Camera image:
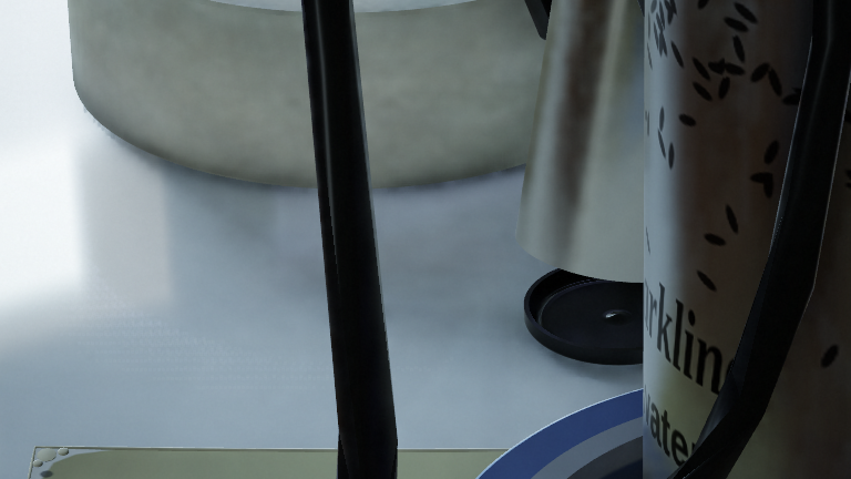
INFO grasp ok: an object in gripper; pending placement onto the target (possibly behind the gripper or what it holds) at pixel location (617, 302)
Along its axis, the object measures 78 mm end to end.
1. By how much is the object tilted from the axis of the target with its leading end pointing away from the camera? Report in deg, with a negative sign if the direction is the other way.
-8
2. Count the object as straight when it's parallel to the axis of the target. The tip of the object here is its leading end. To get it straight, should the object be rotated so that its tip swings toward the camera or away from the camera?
Away from the camera
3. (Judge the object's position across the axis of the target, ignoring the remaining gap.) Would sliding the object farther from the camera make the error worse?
No
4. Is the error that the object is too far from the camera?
No
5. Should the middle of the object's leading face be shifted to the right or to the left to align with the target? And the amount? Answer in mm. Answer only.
Right, 2.0 mm
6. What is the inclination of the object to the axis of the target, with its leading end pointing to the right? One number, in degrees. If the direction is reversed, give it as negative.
-9
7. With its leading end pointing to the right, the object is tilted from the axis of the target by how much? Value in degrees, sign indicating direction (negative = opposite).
-9
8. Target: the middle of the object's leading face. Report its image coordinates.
(605, 247)
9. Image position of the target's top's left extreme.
(522, 302)
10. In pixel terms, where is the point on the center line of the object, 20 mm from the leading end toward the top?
(624, 138)
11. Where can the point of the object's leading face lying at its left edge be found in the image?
(515, 233)
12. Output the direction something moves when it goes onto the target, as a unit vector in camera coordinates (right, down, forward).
[0.03, 0.88, 0.47]
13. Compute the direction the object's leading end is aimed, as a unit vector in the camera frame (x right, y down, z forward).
[-0.14, 0.93, 0.34]
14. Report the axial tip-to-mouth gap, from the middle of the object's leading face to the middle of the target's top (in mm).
12.1 mm
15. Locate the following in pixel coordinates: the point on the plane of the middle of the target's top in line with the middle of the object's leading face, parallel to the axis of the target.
(605, 308)
